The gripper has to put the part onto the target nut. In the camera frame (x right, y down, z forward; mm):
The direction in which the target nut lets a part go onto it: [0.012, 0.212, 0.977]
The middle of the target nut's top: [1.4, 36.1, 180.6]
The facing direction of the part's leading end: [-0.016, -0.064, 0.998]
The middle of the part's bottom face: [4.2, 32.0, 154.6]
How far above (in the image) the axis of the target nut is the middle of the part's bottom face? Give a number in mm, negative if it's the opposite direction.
-1.5

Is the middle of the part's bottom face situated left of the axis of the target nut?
no

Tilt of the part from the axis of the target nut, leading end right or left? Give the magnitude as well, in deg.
left, 2 deg

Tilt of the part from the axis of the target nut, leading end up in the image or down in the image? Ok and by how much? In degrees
up, 16 deg
